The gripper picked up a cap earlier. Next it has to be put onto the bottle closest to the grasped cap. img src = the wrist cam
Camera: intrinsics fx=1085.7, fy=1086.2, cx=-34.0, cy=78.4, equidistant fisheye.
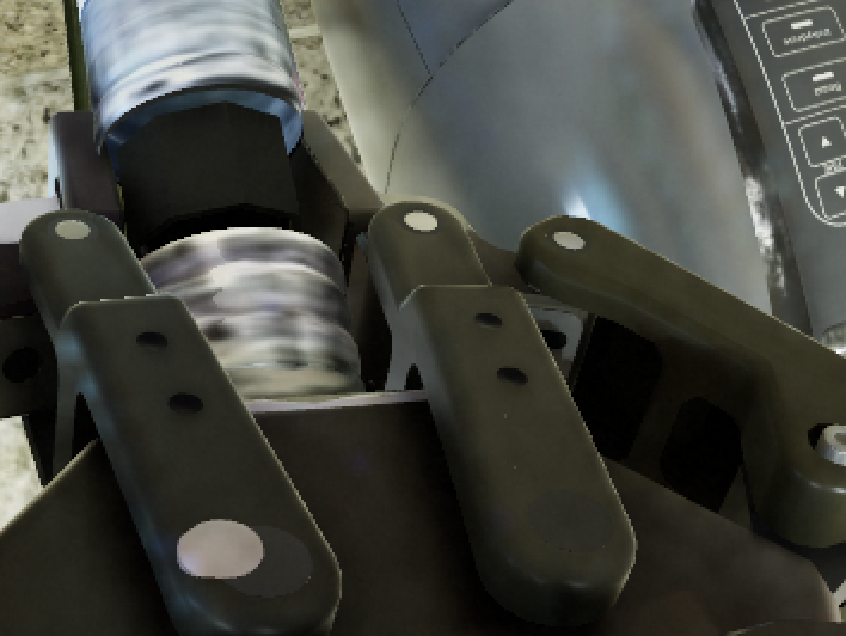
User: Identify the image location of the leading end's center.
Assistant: (228, 286)
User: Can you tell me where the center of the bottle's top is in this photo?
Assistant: (218, 246)
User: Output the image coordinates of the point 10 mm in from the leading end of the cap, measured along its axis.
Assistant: (237, 357)
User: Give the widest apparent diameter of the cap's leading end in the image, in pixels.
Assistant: 230 px
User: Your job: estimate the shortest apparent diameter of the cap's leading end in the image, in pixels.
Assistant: 109 px
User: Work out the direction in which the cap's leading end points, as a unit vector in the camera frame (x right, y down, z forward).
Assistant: [0.02, -0.77, 0.64]
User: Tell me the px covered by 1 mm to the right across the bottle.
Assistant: 7.6
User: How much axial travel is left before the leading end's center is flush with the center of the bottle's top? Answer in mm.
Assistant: 6.6 mm
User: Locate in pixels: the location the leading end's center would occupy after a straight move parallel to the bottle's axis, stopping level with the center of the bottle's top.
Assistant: (221, 240)
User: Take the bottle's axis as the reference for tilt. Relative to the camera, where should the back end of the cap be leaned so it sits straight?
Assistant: Away from the camera
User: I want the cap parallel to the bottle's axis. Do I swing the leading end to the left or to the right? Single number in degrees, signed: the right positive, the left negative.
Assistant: -1
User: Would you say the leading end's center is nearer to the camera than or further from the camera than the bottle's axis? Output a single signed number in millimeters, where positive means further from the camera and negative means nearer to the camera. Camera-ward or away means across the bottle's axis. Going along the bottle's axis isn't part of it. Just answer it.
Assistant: -1.7
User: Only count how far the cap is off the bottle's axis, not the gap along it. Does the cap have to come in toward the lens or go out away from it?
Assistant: out
